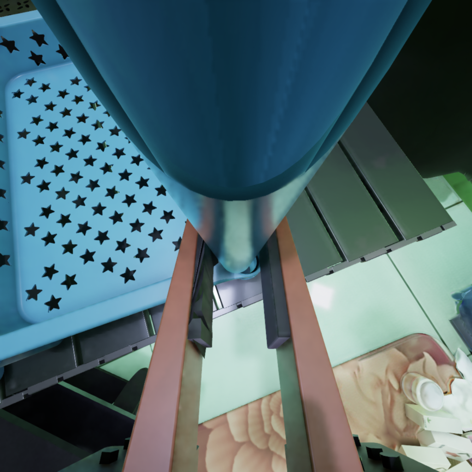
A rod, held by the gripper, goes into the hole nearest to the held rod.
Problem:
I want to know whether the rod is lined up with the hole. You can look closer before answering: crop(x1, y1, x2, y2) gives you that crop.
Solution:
crop(190, 220, 290, 320)
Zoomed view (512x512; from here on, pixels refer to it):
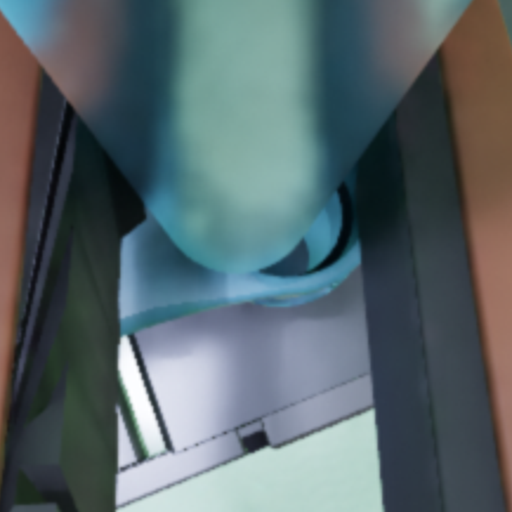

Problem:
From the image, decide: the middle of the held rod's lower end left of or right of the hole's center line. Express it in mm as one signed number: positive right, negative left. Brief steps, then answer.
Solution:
Leading end at [236, 195], hole at [286, 190]
Gap along the axis ≈ 1.9 mm
Pushed straight in, it lands at [236, 198]
Its miss has a component of 50.1 px left
Scale that way ≈ 8.72 px/mm
Offset = 50.1 / 8.72 = 5.7 mm
Final answer: -5.7

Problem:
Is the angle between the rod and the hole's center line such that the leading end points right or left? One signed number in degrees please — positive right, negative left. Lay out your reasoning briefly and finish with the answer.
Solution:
Leading end at [236, 195]
50 mm back along its center line: [235, 83]
If it were straight, that would be at [238, 70]
The difference has a component of 3.6 px left
At about 14.88 px/mm, that's 3.6 / 14.88 = 0.2 mm
Its upper end leans asin(0.2 / 50) = 0° that way
Final answer: 0

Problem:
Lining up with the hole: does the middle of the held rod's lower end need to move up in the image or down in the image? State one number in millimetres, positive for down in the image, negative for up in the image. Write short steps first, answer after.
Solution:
Leading end at [236, 195], hole at [286, 190]
Gap along the axis ≈ 1.9 mm
Pushed straight in, it lands at [236, 198]
Its miss has a component of 7.1 px down in the image
Scale that way ≈ 8.64 px/mm
Offset = 7.1 / 8.64 = 0.8 mm
Final answer: -0.8

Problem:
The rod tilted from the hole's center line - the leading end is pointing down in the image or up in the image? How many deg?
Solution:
Up, 1°
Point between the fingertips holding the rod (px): [241, 108]
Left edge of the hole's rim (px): [201, 190]
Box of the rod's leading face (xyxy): [158, 119, 314, 274]
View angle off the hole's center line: 10°
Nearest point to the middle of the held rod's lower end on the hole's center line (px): [287, 188]
